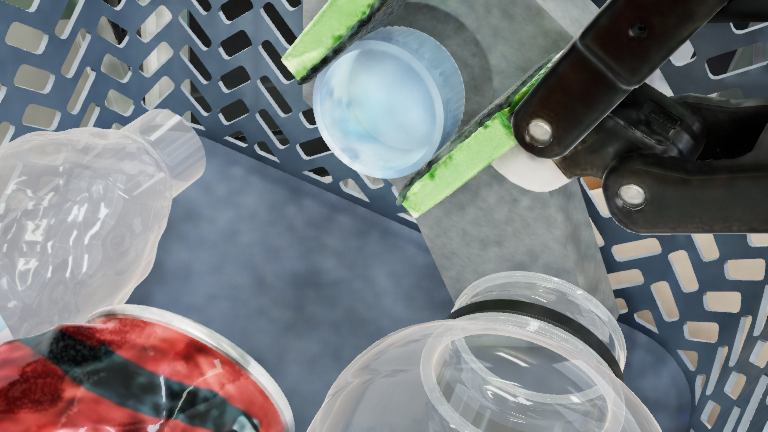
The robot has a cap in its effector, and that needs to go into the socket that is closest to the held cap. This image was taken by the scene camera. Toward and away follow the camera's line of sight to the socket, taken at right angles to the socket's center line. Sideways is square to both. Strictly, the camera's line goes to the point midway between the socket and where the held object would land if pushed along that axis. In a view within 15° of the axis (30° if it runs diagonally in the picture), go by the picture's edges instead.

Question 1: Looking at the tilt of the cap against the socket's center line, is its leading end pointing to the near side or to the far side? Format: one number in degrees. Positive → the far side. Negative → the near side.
12.1

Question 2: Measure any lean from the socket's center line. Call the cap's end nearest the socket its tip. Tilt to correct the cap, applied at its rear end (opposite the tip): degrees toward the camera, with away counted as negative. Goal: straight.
-12.1°
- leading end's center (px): (405, 90)
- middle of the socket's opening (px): (424, 73)
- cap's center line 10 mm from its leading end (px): (387, 103)
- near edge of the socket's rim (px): (470, 29)
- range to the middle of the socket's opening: 20.3 cm
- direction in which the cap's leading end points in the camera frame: [0.40, -0.39, 0.83]

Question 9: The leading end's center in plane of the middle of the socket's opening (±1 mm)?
no
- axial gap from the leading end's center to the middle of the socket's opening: 9.7 mm
